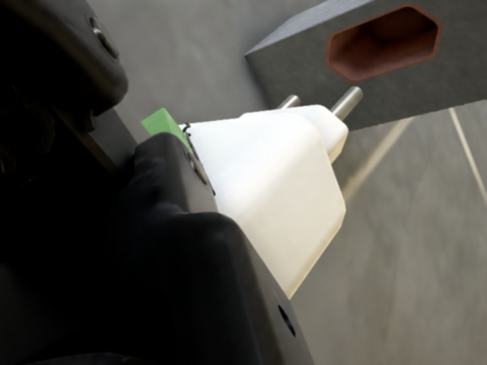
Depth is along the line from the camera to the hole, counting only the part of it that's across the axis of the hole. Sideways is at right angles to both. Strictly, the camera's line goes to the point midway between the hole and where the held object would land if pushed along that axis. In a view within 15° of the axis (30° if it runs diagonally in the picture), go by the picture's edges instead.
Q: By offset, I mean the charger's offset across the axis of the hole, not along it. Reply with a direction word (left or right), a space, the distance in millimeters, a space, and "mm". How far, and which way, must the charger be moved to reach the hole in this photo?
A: right 2 mm
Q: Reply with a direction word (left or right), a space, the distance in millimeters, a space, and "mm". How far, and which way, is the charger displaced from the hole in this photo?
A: left 2 mm
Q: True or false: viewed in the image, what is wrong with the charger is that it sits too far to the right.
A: False
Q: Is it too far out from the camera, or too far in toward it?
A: Too far out from the camera, 6 mm.
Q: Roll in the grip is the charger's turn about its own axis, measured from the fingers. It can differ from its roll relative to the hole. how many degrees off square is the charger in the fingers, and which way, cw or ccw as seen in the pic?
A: 8° cw
